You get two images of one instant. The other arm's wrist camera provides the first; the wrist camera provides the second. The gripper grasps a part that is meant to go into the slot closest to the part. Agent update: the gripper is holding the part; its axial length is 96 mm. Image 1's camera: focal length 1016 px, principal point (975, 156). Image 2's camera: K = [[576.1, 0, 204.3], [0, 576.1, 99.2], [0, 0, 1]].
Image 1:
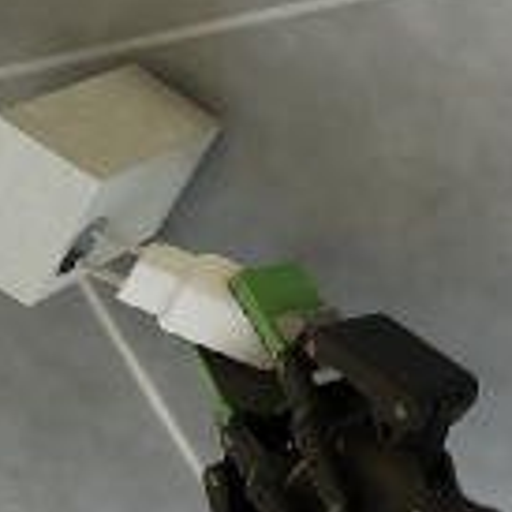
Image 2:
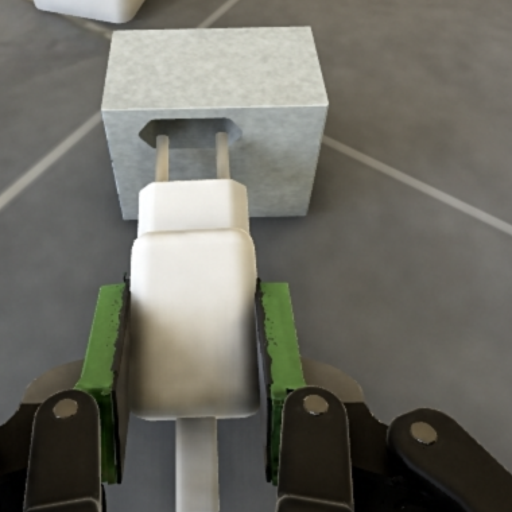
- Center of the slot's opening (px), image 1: (82, 246)
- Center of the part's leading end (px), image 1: (85, 246)
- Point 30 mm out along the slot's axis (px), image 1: (157, 293)
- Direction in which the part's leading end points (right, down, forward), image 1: [-0.75, -0.52, -0.42]
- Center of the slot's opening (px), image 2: (190, 133)
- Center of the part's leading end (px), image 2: (191, 136)
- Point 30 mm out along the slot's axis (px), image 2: (190, 216)
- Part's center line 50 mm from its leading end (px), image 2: (194, 303)
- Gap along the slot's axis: 0.9 mm
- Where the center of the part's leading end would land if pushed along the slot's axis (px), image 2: (191, 134)
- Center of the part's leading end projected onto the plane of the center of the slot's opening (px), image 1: (83, 245)
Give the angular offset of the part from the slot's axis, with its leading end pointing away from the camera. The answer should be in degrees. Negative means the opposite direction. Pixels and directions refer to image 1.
-8
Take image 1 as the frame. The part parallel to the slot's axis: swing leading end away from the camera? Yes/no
Yes
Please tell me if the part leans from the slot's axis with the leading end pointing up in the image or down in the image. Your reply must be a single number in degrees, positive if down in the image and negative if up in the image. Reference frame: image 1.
10
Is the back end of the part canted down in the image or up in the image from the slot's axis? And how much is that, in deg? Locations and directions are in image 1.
Up, 10°
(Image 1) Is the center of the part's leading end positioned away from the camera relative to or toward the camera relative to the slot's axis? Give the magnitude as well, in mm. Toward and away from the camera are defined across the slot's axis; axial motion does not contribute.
Toward, 0.2 mm
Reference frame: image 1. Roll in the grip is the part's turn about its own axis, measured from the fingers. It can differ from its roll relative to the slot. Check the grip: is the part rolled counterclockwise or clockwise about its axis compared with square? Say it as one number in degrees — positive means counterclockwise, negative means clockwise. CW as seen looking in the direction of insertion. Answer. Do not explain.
3
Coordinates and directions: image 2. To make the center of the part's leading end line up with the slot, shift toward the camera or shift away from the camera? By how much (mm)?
Toward, 0.2 mm
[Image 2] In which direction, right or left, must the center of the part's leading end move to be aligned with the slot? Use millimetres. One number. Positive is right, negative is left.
-0.4
